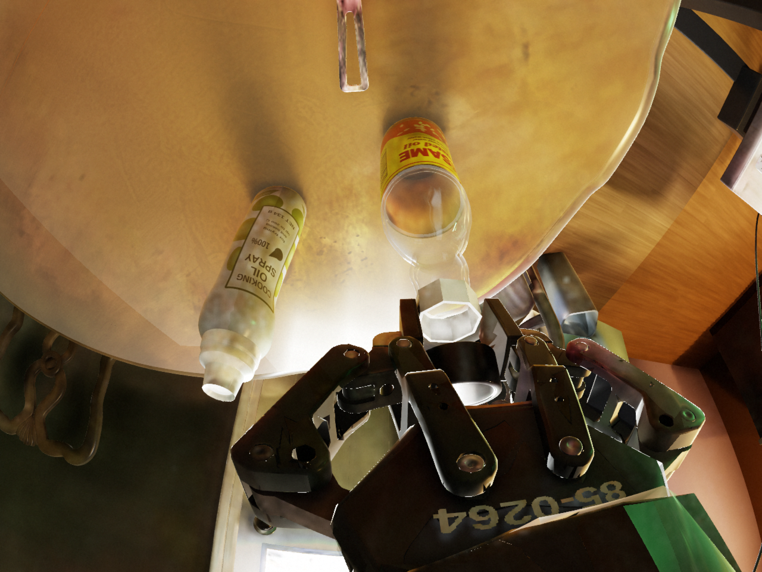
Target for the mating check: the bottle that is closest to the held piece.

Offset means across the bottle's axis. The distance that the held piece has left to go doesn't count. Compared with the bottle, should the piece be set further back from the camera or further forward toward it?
Further forward

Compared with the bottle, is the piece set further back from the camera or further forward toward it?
Further back

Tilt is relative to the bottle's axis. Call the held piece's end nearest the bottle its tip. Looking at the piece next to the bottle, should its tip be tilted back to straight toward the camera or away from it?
Its tip should be tilted back away from the camera.
